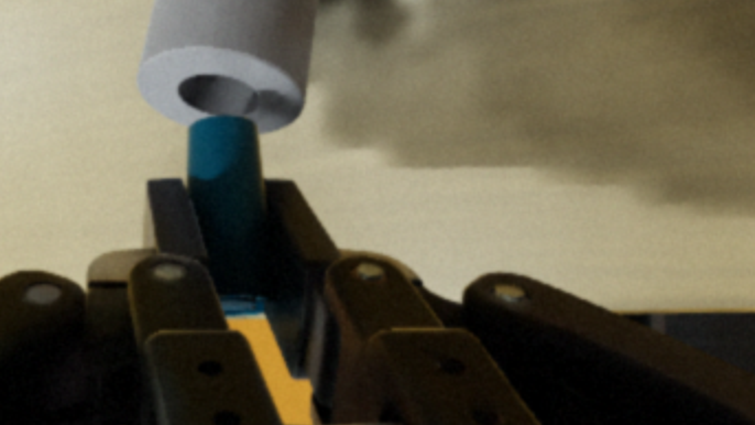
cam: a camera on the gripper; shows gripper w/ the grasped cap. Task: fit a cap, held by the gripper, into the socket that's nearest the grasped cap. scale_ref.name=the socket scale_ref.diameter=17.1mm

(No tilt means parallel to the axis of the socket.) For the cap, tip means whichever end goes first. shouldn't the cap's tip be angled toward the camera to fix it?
no
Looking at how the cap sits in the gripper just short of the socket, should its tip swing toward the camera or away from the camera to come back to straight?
Its tip should swing 3° away from the camera.
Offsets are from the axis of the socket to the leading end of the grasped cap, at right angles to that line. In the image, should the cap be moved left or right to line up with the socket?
Left
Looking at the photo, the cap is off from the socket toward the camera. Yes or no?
Yes
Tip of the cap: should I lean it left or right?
Right.
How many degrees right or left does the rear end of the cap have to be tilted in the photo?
11° left.
